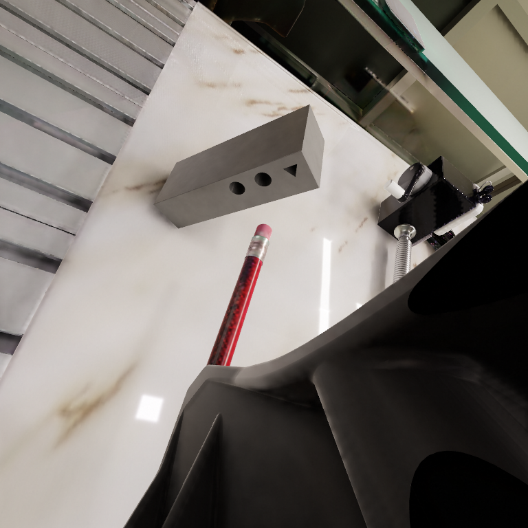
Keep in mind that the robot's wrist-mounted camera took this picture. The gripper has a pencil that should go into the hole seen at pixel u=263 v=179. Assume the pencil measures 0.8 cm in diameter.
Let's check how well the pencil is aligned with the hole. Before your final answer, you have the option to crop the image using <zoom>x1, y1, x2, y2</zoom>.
<zoom>190, 160, 360, 330</zoom>
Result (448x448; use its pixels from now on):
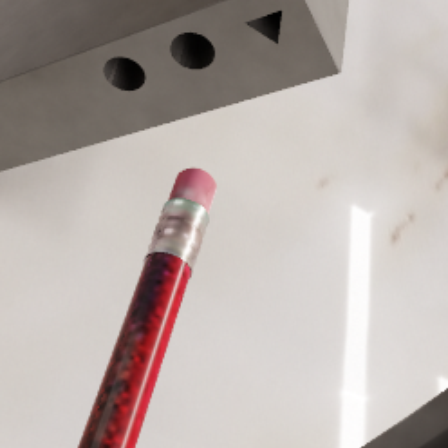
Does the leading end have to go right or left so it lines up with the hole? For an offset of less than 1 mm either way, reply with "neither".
Left
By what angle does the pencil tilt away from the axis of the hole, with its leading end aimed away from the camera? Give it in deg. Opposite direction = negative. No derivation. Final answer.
0
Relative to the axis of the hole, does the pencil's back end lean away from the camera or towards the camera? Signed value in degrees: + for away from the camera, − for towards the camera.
0
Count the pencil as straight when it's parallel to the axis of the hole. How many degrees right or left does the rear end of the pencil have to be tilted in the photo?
4° right.
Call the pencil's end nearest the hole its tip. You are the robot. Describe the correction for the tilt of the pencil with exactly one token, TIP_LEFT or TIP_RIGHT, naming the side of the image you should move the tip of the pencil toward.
TIP_LEFT
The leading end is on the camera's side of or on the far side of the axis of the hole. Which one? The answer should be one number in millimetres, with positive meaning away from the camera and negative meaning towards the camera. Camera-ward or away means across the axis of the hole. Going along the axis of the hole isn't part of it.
0
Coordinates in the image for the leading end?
(197, 179)
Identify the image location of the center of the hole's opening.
(192, 51)
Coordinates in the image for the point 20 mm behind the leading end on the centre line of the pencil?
(166, 271)
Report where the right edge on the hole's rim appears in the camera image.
(214, 57)
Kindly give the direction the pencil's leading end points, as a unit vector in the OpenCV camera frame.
[0.25, -0.79, 0.57]
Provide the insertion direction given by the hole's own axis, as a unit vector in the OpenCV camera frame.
[0.18, -0.81, 0.56]
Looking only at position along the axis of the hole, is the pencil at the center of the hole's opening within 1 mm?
No
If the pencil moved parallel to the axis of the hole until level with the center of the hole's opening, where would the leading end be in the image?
(225, 61)
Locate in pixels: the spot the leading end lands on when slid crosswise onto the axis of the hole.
(160, 168)
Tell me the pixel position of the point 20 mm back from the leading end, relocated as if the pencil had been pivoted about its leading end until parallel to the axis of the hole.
(175, 273)
